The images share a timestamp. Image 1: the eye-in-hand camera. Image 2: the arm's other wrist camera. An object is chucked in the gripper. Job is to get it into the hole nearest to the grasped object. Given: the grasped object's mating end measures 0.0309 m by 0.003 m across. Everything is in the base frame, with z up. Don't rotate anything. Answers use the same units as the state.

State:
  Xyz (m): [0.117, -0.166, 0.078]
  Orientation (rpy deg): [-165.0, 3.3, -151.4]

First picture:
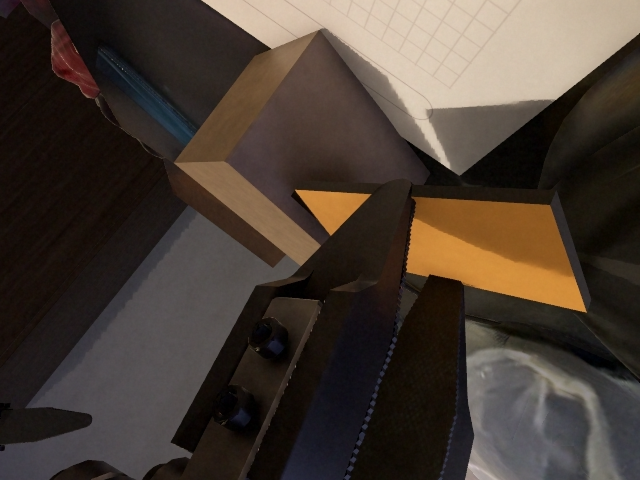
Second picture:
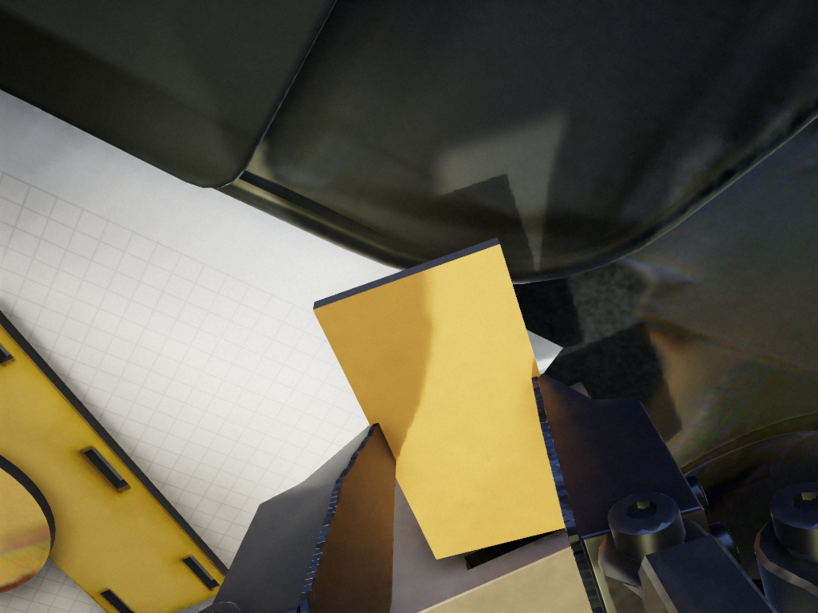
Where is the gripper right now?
[0.117, -0.166, 0.078]
